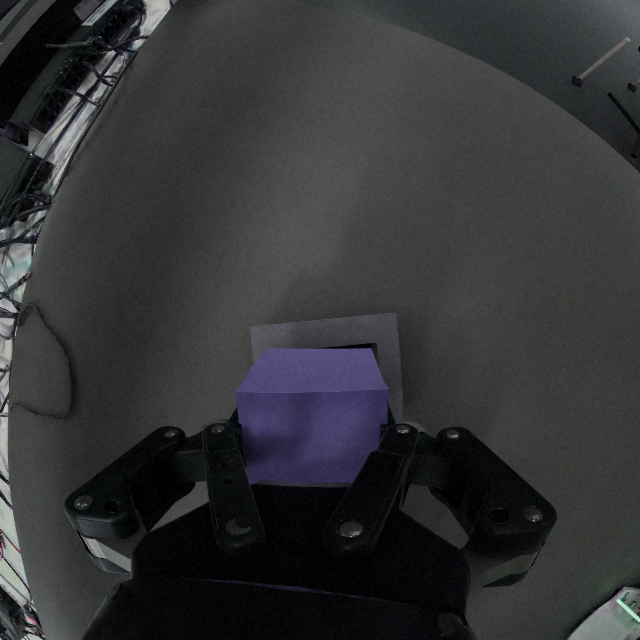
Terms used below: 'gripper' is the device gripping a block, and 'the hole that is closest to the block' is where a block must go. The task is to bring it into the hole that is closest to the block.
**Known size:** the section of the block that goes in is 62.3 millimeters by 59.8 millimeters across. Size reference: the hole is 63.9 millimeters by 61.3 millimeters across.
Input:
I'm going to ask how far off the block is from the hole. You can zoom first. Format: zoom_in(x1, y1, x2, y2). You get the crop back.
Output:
zoom_in(240, 290, 450, 500)
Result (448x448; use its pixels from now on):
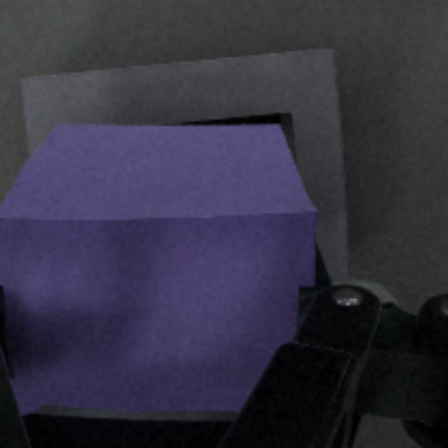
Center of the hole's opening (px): (198, 220)
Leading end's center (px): (170, 226)
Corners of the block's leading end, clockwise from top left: (55, 123), (284, 123), (276, 316), (68, 313)
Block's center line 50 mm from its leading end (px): (157, 319)
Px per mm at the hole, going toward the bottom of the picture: 3.2
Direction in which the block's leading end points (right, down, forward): [0.05, -0.17, 0.98]
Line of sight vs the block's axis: 24°
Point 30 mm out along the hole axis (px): (198, 247)
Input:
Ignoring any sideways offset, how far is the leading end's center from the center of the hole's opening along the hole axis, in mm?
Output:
Unclear from nearly end-on: roughly 0 to 21 mm. A side view would help.
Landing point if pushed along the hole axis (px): (172, 211)
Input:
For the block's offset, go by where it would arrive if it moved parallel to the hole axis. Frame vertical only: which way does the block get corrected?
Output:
Toward the bottom
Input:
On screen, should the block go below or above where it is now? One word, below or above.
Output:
below
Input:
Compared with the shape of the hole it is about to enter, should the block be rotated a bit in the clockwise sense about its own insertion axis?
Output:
No
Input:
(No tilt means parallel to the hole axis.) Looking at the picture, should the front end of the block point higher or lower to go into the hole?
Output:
lower
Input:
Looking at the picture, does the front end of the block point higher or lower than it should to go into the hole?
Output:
higher
